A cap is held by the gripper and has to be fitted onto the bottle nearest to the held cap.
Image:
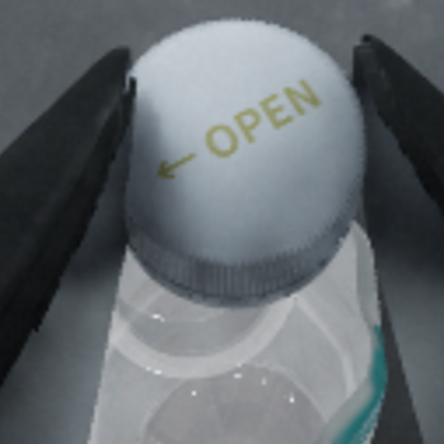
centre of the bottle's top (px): [187, 226]
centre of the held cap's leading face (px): [234, 183]
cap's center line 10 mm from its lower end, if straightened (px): [231, 148]
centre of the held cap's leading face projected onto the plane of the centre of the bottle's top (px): [239, 228]
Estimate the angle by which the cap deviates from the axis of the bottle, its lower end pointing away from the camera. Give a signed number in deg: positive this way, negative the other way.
1
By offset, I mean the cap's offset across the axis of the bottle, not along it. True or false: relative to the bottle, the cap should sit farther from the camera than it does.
True
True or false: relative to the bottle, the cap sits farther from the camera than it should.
False
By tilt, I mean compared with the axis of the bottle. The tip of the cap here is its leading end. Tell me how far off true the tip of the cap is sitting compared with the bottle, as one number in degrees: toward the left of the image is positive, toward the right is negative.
3°
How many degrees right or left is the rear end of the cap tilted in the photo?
3° right.
